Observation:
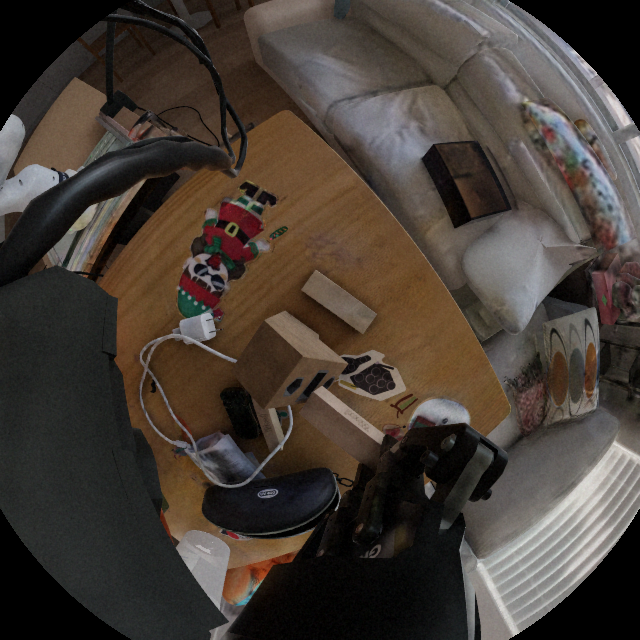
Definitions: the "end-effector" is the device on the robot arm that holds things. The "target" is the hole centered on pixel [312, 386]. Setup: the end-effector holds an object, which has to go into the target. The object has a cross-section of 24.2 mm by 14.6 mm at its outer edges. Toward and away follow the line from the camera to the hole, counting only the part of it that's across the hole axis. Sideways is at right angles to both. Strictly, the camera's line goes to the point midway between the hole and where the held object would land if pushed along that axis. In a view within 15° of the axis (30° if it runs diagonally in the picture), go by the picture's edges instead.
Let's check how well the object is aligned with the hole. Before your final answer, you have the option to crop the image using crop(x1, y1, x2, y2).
crop(270, 350, 420, 500)
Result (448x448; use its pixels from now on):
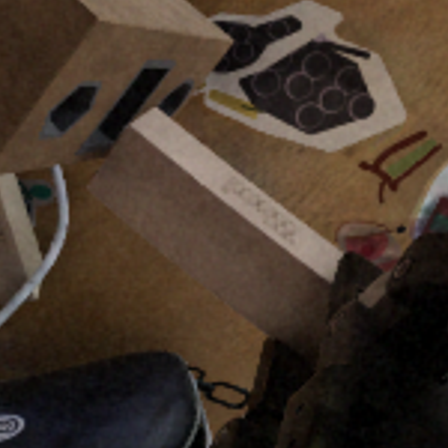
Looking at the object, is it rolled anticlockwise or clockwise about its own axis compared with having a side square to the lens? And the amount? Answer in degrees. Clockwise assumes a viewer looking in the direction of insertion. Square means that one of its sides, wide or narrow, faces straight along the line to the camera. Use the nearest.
anticlockwise, 35 deg
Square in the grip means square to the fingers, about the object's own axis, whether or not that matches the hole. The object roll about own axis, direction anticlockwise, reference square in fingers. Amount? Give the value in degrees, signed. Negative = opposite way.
12
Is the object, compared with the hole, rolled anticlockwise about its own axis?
yes
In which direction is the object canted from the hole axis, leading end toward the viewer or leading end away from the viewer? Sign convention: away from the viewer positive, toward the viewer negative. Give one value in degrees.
-7
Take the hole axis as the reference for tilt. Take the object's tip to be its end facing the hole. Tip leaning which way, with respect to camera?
Toward the camera.
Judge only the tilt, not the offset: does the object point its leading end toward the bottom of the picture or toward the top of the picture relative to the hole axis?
down
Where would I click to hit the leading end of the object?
[120, 147]
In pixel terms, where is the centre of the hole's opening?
[127, 107]
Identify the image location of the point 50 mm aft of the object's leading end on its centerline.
[273, 270]
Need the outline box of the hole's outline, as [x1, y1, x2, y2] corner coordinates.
[83, 67, 169, 147]
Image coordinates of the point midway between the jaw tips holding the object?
[337, 317]
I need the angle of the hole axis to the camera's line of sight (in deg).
72 deg
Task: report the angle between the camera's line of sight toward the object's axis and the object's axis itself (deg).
80 deg
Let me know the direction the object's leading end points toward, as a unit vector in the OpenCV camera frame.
[-0.76, -0.56, 0.33]
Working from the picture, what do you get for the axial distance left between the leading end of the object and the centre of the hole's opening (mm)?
4.2 mm
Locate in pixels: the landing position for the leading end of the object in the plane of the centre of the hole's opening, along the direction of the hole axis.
[108, 136]
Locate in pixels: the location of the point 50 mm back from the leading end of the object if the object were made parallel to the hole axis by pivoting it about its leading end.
[266, 280]
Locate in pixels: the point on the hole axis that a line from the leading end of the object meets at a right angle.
[139, 118]
